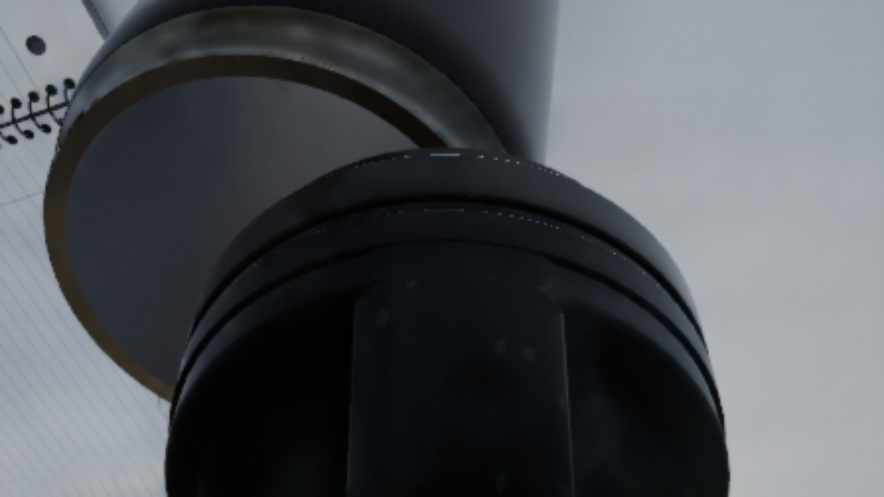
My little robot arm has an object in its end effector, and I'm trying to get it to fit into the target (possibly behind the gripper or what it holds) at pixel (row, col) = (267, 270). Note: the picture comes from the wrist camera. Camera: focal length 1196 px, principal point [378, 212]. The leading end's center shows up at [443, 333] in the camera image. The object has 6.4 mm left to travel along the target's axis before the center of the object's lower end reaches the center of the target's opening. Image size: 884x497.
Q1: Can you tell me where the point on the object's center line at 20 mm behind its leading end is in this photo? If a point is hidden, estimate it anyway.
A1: [443, 423]
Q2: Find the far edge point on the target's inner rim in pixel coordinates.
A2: [234, 416]
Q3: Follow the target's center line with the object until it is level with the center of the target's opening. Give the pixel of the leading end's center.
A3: [448, 308]
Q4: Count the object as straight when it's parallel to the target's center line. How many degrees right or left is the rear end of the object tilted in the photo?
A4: 7° right.
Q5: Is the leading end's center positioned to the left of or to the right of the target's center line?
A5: right
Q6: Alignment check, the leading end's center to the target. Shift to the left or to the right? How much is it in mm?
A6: 30 mm left
